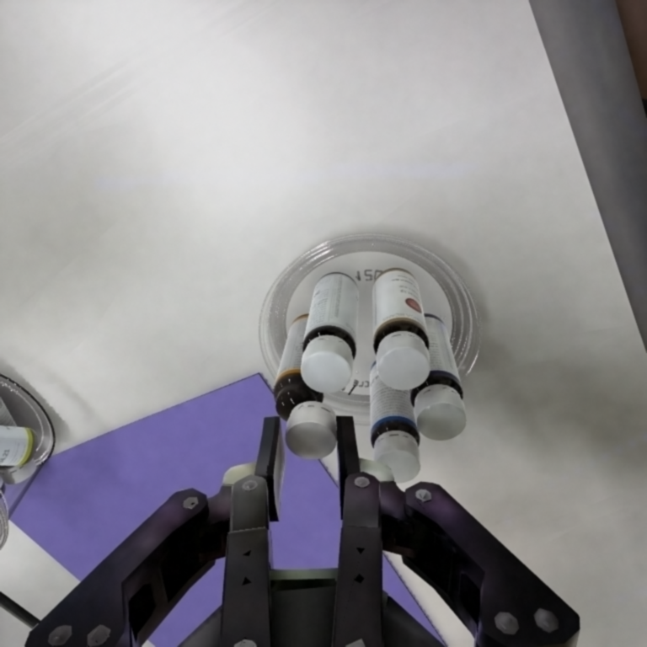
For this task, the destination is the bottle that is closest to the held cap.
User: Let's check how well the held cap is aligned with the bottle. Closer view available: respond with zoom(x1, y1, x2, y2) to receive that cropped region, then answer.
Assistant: zoom(250, 340, 370, 460)
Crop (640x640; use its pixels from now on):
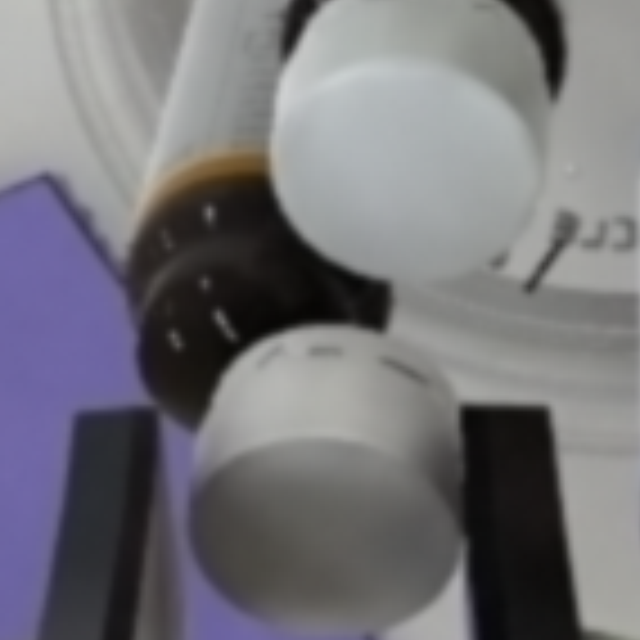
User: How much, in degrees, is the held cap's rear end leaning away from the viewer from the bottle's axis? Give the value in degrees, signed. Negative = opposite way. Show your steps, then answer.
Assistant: Leading end at (338, 423)
10 mm back along its center line: (327, 509)
If it were straight, that would be at (325, 508)
The difference has a component of 1.3 px away from the viewer
At about 9.64 px/mm, that's 1.3 / 9.64 = 0.1 mm
Its rear end leans asin(0.1 / 10) = 1° that way, so its leading end points toward the viewer
Answer: 1
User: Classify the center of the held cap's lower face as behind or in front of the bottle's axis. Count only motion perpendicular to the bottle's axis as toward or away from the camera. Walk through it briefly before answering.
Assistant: Leading end at (338, 423), bottle at (243, 364)
Gap along the axis ≈ 8.7 mm
Pushed straight on, it lands at (348, 354)
Its miss has a component of 28.2 px toward the viewer
Scale that way ≈ 9.23 px/mm
Offset = 28.2 / 9.23 = 3.1 mm
Answer: In front
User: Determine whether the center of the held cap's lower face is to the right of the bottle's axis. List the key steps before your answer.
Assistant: Leading end at (338, 423), bottle at (243, 364)
Gap along the axis ≈ 8.7 mm
Pushed straight on, it lands at (348, 354)
Its miss has a component of 102.0 px to the right
Scale that way ≈ 11.86 px/mm
Offset = 102.0 / 11.86 = 8.6 mm
Answer: Yes
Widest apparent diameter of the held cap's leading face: 255 px
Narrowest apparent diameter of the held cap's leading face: 191 px
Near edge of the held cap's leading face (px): (356, 325)
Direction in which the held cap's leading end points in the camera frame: [0.07, -0.51, 0.86]
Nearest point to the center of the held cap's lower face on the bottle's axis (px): (229, 433)
